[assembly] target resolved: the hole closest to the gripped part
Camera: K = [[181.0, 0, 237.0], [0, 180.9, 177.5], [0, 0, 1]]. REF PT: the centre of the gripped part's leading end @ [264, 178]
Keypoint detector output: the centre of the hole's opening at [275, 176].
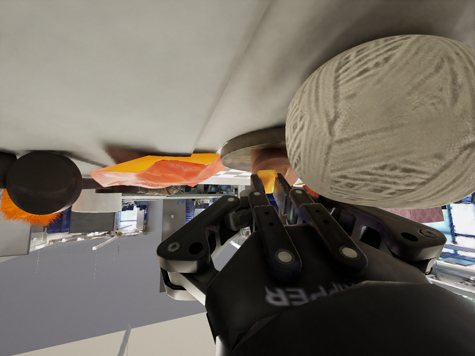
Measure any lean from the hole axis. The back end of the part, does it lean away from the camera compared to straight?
No
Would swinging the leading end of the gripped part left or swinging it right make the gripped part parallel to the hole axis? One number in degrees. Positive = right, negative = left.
3
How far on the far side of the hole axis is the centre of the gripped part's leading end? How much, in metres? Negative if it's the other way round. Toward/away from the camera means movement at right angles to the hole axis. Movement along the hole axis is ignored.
-0.0100
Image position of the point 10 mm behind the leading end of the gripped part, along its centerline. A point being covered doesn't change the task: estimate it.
[266, 184]
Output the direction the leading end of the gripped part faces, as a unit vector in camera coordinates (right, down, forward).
[-0.04, -0.60, 0.80]
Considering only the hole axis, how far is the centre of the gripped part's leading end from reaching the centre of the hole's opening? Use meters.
0.0092 m
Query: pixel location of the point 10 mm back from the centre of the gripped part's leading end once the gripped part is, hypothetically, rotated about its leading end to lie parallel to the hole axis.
[266, 185]
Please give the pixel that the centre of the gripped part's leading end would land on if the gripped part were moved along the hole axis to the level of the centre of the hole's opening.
[263, 171]
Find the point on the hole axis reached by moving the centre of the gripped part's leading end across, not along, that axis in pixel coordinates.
[277, 183]
